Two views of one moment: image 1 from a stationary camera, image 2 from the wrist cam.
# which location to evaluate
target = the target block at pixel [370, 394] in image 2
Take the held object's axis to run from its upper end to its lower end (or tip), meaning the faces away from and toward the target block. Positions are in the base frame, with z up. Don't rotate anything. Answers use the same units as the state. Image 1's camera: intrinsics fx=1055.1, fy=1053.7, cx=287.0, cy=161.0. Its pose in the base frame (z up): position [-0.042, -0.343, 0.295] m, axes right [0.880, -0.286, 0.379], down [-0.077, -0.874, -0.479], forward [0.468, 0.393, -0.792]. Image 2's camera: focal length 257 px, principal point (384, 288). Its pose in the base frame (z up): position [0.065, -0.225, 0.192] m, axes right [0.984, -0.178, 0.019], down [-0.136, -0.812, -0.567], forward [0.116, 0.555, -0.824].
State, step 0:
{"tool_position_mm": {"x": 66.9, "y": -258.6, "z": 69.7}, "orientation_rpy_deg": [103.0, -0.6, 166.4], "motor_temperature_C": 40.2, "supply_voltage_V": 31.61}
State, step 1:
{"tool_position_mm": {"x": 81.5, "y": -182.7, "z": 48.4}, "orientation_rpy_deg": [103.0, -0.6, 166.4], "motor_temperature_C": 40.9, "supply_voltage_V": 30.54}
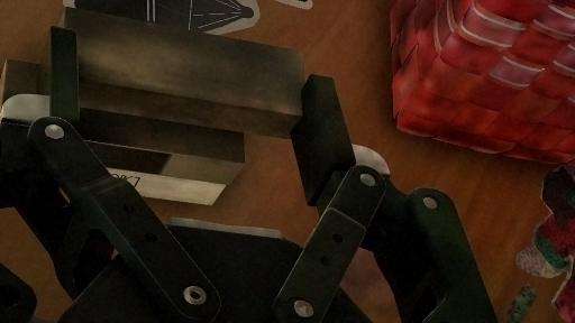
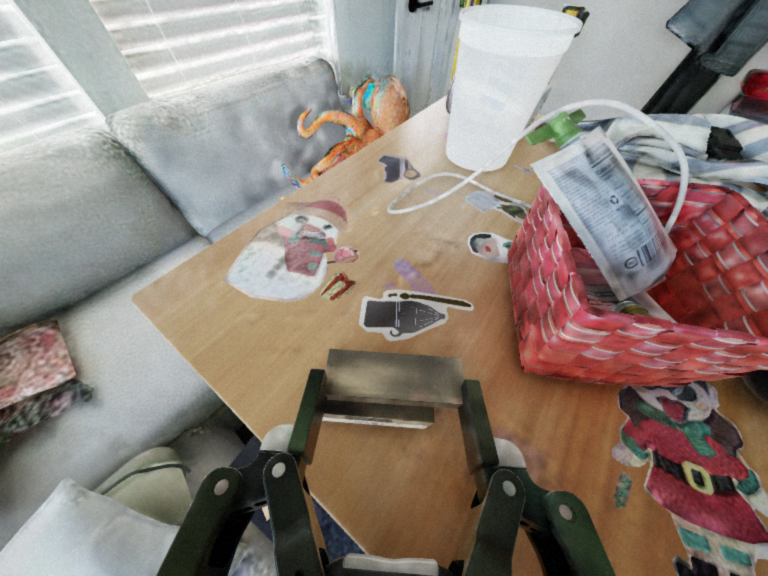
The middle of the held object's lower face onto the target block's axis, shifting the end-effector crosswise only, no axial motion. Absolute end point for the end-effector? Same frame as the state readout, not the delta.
{"x": 67.7, "y": -186.0, "z": 48.4}

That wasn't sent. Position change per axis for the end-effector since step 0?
{"x": 14.6, "y": 75.9, "z": -21.3}
